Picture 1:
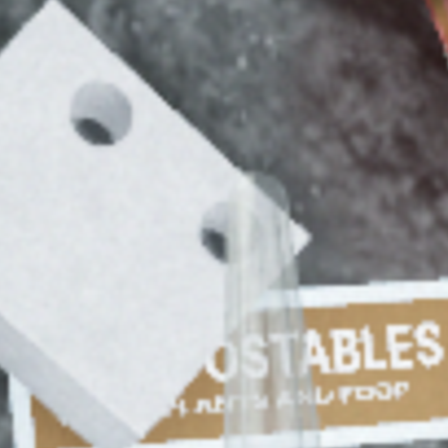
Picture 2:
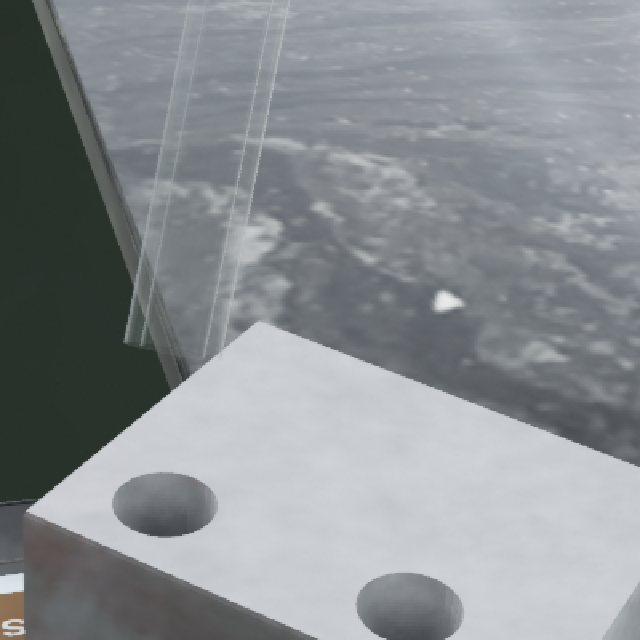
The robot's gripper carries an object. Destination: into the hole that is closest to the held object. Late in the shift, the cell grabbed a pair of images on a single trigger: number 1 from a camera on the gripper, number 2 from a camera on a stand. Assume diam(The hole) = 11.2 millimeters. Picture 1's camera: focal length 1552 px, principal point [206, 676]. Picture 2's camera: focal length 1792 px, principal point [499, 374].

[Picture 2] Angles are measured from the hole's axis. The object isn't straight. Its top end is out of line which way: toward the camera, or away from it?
away

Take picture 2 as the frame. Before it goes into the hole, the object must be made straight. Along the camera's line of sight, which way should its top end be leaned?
Toward the camera

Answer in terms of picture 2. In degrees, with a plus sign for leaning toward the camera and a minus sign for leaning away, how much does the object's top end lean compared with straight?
-29°

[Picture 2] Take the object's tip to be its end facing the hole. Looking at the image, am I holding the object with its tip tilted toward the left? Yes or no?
Yes
